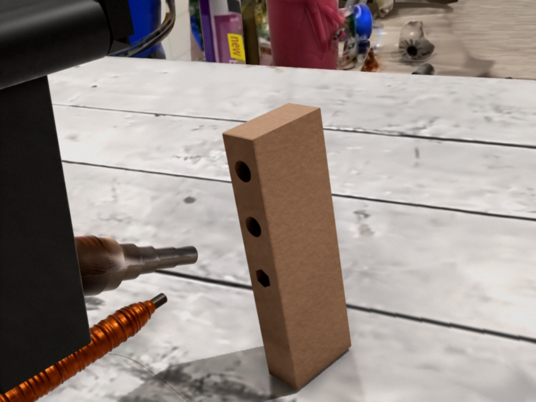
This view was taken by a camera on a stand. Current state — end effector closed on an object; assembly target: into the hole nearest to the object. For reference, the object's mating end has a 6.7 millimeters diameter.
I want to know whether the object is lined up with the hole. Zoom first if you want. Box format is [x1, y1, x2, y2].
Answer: [130, 180, 290, 340]
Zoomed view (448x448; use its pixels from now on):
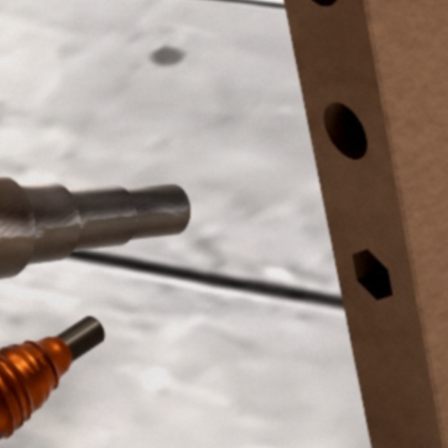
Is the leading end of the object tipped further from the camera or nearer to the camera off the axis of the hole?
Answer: Further
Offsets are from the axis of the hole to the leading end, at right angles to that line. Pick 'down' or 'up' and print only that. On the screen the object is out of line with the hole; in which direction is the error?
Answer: up
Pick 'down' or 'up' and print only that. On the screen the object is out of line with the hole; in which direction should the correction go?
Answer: down
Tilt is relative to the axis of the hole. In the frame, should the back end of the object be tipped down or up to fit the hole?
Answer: down
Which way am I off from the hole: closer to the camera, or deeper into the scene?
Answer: Closer to the camera.
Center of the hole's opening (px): (345,131)
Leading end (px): (177,209)
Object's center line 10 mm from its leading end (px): (110,216)
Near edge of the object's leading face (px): (194,202)
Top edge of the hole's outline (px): (329,103)
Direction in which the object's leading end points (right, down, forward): [0.65, -0.02, 0.76]
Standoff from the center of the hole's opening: 26.1 mm
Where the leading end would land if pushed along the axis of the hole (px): (344,113)
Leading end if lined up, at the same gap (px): (178,227)
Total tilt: 24°
